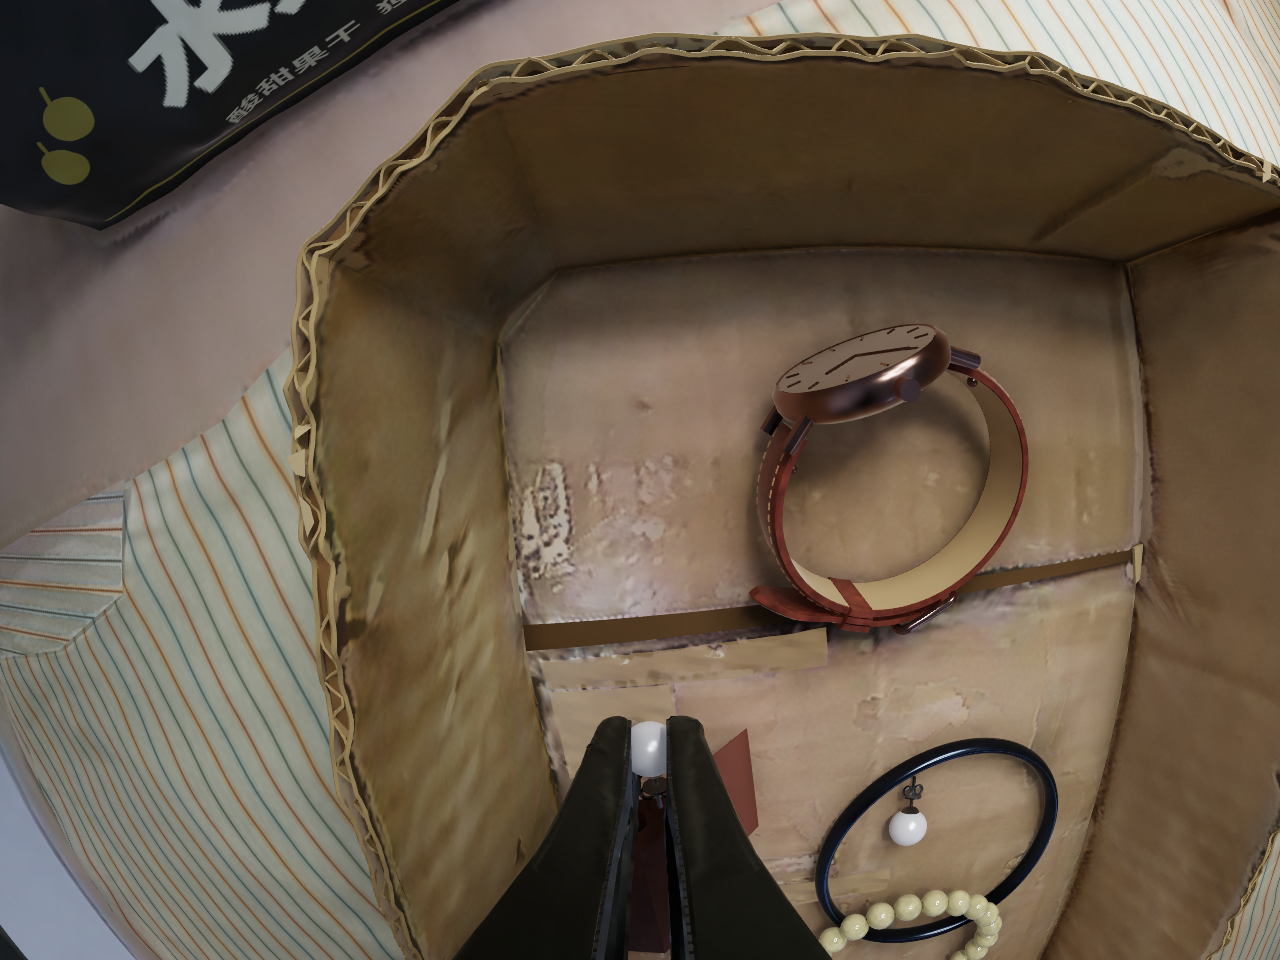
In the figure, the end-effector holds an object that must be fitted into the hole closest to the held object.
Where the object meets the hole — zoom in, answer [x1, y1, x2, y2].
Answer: [610, 680, 800, 870]
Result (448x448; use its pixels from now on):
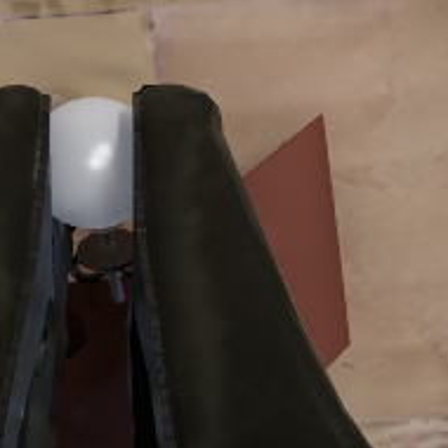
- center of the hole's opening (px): x=36, y=337
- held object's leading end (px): x=118, y=301
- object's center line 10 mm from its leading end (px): x=100, y=201
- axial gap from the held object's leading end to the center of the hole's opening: 4 mm
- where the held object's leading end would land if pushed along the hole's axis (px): x=126, y=336
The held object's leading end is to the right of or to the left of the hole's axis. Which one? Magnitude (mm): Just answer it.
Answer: 7 mm right
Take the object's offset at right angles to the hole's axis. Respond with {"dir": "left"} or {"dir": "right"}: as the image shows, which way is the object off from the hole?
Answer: {"dir": "right"}
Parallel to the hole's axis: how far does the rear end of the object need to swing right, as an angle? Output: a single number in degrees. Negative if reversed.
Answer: -1
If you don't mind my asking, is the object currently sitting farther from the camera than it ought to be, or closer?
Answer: closer
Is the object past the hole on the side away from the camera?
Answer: No
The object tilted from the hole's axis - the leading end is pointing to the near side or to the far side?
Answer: far side
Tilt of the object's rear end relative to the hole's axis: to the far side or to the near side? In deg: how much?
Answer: 6° to the near side
